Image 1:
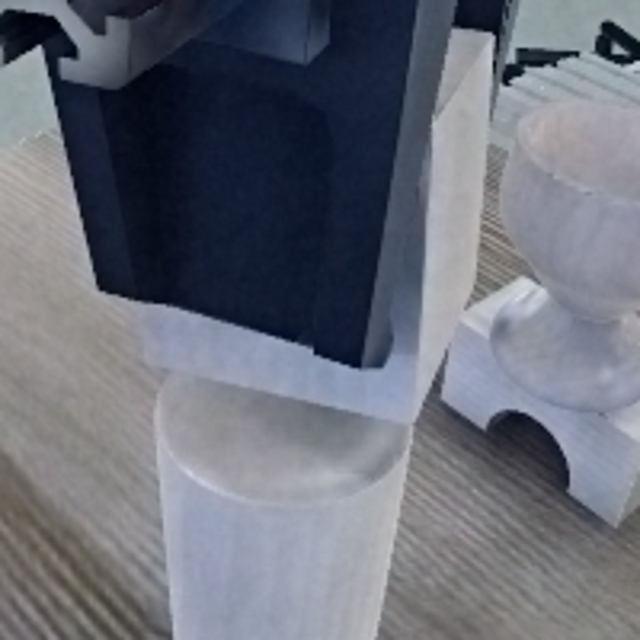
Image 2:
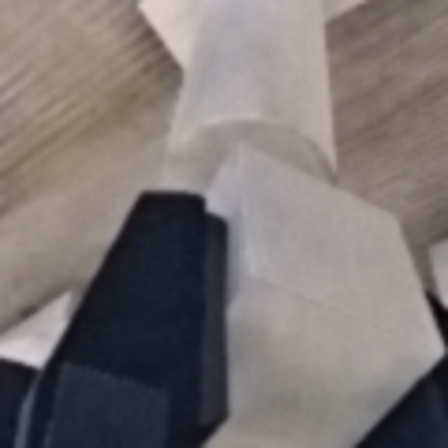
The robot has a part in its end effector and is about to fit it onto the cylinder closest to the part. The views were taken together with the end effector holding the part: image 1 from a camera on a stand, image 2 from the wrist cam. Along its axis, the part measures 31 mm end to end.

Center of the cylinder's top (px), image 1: (284, 406)
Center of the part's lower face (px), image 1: (320, 321)
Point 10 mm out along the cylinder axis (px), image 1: (287, 337)
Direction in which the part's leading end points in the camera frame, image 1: [0.05, 0.76, 0.65]
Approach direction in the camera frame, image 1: [0.01, 0.70, 0.72]
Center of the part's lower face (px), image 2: (272, 247)
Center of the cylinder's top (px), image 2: (248, 194)
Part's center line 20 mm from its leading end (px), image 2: (283, 333)
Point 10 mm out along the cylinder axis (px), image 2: (245, 231)
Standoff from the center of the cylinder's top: 0.0085 m
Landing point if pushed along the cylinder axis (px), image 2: (273, 216)
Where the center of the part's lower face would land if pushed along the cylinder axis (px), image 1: (316, 378)
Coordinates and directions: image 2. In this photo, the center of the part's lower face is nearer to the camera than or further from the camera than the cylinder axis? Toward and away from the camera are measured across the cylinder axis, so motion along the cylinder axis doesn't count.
Further
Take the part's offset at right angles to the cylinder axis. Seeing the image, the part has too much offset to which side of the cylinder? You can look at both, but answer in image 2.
The right
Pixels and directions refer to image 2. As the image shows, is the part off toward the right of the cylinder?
Yes
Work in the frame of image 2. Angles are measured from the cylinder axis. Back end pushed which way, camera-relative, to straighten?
Away from the camera.
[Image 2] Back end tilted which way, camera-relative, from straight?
Toward the camera.
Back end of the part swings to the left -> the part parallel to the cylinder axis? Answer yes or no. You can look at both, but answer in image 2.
Yes
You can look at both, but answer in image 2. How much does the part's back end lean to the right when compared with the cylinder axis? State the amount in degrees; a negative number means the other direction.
5
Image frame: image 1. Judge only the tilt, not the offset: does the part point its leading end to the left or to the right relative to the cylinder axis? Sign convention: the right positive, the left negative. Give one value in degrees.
3
